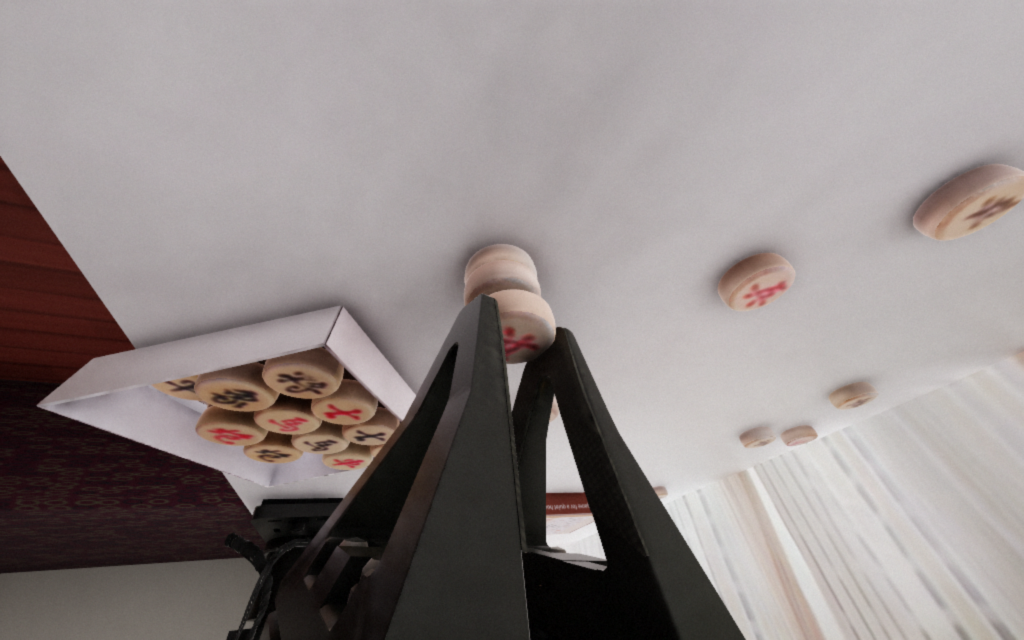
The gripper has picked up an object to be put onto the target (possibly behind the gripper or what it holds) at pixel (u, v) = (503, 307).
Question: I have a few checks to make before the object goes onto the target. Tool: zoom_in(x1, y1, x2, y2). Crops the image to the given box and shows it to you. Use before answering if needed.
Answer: zoom_in(430, 230, 570, 370)
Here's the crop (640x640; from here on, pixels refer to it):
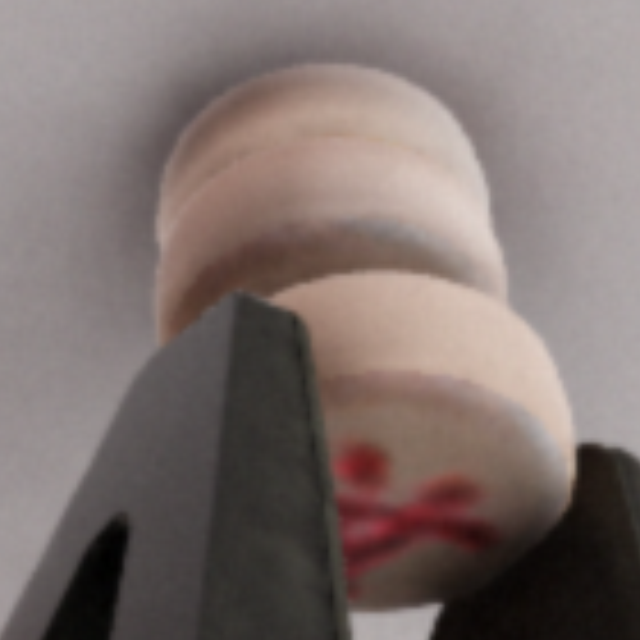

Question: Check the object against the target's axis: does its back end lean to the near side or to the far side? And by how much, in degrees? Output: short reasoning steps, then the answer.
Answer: Leading end at (370, 398)
10 mm back along its center line: (379, 510)
If it were straight, that would be at (387, 510)
The difference has a component of 1.0 px to the near side
At about 9.39 px/mm, that's 1.0 / 9.39 = 0.1 mm
Its back end leans asin(0.1 / 10) = 1° that way, so its leading end points to the far side
=> Near side, 1 degree

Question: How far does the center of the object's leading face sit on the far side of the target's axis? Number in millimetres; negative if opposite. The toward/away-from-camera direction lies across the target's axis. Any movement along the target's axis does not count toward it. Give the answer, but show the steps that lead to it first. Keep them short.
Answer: Leading end at (370, 398), target at (337, 352)
Gap along the axis ≈ 6.7 mm
Pushed straight on, it lands at (360, 331)
Its miss has a component of 17.4 px to the near side
Scale that way ≈ 9.53 px/mm
Offset = 17.4 / 9.53 = 1.8 mm
=> -1.8

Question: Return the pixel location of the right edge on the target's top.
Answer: (509, 328)

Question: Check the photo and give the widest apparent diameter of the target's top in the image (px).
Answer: 346 px

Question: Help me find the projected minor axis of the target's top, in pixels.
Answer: 240 px

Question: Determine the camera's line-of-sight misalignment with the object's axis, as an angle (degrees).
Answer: 47 degrees
